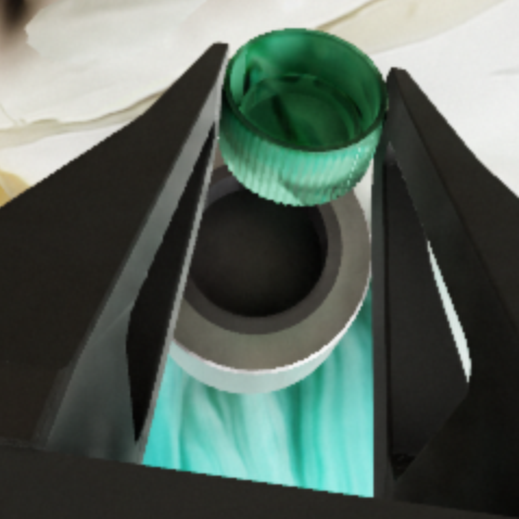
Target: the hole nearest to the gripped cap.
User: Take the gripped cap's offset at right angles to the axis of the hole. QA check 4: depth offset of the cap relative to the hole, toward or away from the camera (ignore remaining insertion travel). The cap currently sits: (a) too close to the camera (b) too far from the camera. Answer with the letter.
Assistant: b
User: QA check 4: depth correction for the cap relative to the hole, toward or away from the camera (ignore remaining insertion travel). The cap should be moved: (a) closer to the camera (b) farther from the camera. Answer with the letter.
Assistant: a
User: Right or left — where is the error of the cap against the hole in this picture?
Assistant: Right
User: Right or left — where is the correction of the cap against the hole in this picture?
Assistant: Left
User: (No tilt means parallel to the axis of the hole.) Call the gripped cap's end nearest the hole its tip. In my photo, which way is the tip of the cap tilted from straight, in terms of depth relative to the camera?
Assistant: Toward the camera
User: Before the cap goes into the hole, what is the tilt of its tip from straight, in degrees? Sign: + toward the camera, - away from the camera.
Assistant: +9°
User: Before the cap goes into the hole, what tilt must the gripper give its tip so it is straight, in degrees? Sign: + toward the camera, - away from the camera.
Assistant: -9°
